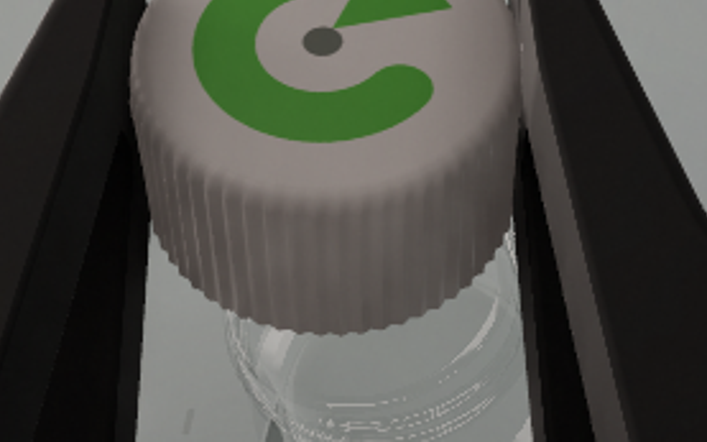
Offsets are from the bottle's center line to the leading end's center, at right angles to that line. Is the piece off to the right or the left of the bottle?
It's off to the right.
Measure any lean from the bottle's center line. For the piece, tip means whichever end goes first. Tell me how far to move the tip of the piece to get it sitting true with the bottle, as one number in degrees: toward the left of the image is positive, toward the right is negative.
-13°
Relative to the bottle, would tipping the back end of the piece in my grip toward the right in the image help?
No
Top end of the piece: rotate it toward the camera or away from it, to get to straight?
Away
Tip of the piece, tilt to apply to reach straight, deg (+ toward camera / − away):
5°
